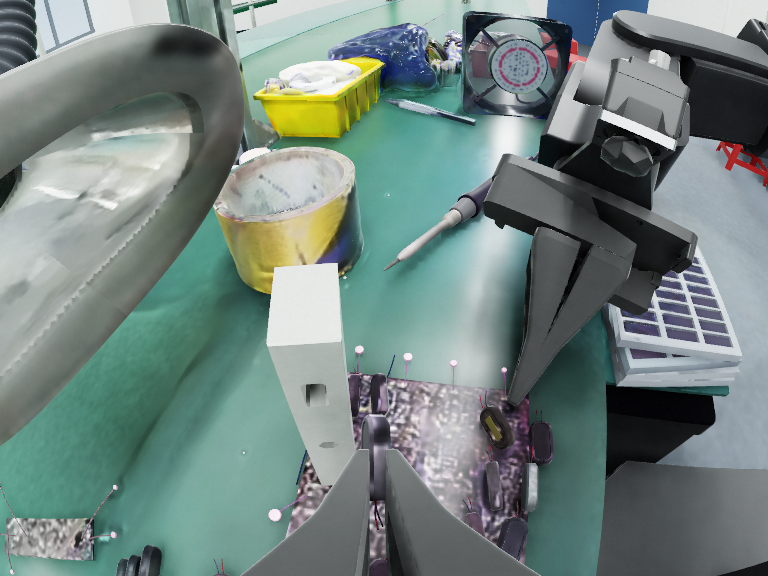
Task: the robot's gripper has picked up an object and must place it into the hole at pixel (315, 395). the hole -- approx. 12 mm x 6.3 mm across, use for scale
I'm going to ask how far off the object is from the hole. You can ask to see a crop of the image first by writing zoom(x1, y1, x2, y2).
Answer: zoom(240, 350, 460, 570)
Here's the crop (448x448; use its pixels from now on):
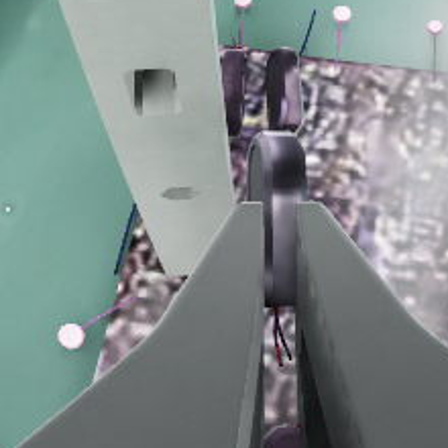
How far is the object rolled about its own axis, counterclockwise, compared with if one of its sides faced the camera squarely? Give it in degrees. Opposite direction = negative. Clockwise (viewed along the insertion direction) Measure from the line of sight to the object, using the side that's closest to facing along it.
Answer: -14
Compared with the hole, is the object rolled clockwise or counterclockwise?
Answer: Clockwise
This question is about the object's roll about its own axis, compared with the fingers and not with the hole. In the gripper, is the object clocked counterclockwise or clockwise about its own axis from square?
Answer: Clockwise
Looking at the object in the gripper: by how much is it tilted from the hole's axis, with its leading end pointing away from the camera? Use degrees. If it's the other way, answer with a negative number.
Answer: -24
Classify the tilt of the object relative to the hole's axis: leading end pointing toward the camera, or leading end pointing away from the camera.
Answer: Toward
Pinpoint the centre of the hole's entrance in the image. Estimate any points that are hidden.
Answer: x=153, y=93
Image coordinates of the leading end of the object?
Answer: x=275, y=132
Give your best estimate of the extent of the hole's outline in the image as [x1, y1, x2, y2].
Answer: [121, 67, 182, 116]
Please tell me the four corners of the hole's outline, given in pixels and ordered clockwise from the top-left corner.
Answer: x=121, y=70, x=173, y=67, x=182, y=113, x=135, y=116
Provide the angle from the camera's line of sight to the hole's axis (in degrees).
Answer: 61°
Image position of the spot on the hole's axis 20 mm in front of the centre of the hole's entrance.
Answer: x=158, y=243
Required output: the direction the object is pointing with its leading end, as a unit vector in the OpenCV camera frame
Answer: [-0.01, -0.93, 0.36]
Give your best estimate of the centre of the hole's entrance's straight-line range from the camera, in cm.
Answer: 10.2 cm
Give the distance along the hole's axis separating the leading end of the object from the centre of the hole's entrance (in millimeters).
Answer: 6.8 mm
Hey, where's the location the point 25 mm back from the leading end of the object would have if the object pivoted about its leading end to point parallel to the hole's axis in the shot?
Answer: x=300, y=332
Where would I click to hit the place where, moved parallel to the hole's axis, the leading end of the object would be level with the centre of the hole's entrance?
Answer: x=269, y=84
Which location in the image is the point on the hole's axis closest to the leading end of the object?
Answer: x=154, y=141
